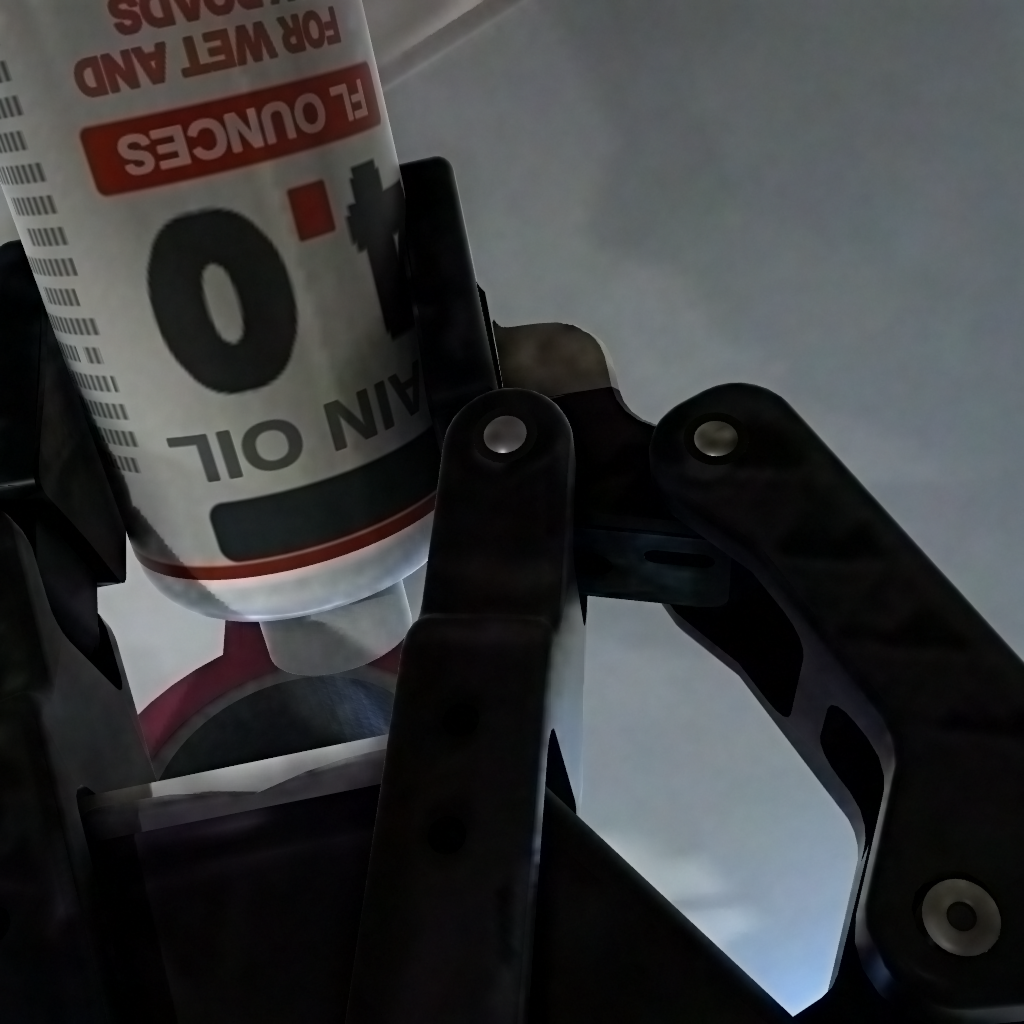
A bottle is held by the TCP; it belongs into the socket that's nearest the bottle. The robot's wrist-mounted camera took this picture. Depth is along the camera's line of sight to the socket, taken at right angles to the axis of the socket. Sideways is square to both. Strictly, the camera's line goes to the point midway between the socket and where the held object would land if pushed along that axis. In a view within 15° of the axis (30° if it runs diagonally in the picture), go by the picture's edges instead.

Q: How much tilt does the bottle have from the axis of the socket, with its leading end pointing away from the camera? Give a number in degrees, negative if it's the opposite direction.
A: -15
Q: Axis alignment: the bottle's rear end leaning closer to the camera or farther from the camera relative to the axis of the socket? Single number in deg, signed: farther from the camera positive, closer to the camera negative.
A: 15
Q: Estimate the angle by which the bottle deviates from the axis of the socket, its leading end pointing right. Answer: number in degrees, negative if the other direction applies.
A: -4
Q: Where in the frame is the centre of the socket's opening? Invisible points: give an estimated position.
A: (290, 785)
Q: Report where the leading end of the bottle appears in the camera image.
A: (341, 636)
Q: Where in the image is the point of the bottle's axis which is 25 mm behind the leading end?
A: (291, 462)
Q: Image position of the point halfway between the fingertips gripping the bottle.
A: (249, 251)
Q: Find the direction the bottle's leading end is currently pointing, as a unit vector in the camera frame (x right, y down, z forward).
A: [0.19, 0.89, 0.40]
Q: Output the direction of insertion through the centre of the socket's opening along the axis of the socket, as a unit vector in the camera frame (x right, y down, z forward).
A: [0.16, 0.76, 0.63]
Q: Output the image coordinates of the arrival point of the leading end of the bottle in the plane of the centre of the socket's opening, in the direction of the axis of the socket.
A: (389, 769)
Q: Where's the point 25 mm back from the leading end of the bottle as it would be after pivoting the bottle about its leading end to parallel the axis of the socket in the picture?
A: (288, 489)
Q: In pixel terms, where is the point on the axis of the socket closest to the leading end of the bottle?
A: (231, 655)
